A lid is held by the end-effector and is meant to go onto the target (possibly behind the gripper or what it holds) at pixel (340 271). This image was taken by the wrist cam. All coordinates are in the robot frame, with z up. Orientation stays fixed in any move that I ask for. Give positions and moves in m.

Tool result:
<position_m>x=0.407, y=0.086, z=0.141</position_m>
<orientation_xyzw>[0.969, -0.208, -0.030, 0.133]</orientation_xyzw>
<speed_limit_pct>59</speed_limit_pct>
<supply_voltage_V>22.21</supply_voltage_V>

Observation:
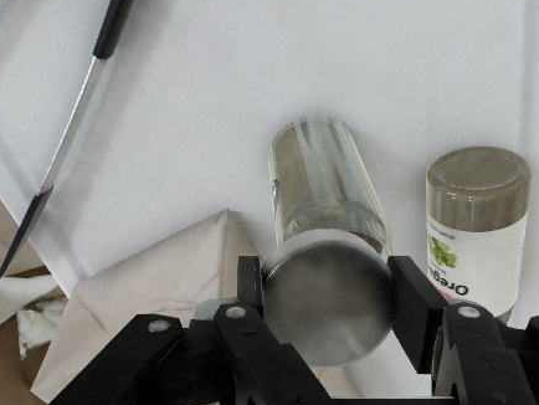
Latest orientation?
[0.969, -0.208, -0.030, 0.133]
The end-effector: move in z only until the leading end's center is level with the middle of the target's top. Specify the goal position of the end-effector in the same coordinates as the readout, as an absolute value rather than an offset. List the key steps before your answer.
Now at x=0.407, y=0.086, z=0.141
Move by x=0.000, y=0.000, z=-0.012
x: 0.407 + 0.000 = 0.407
y: 0.086 + 0.000 = 0.086
z: 0.141 - 0.012 = 0.129
=> x=0.407, y=0.086, z=0.129
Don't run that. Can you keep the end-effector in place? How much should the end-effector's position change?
x=0.000, y=0.000, z=0.000
